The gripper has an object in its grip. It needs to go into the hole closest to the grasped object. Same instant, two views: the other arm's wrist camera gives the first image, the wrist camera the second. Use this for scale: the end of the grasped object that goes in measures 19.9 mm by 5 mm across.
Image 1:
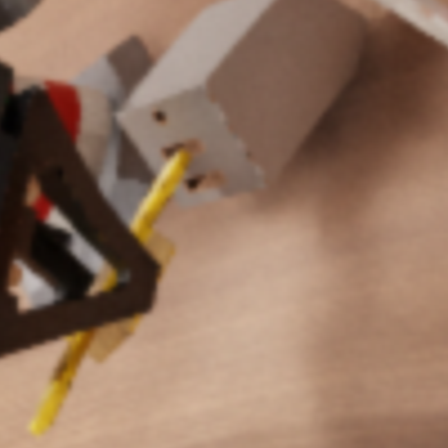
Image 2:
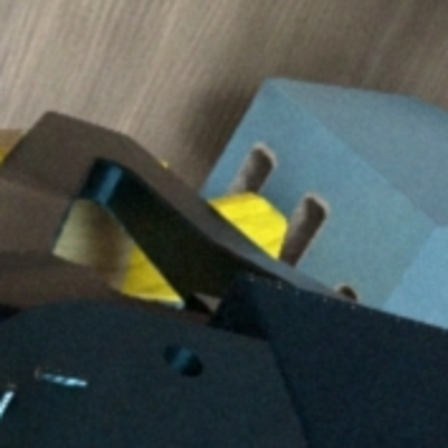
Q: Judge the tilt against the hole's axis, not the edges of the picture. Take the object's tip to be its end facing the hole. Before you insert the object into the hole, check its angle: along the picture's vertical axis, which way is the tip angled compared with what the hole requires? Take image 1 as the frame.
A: Up
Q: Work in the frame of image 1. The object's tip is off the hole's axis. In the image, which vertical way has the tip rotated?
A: Up
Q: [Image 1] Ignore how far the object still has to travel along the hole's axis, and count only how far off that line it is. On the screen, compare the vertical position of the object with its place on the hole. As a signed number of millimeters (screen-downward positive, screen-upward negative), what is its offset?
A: +1.7 mm
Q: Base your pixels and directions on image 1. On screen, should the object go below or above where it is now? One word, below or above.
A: above
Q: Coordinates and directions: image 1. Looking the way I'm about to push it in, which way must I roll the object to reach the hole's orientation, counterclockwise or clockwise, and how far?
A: Clockwise, 18°.
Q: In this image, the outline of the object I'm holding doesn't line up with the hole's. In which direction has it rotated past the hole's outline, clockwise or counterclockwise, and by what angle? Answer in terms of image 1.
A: Counterclockwise, 18°.
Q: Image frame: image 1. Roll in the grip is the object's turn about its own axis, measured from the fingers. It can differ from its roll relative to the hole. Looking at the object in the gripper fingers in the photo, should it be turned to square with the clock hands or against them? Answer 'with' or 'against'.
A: with
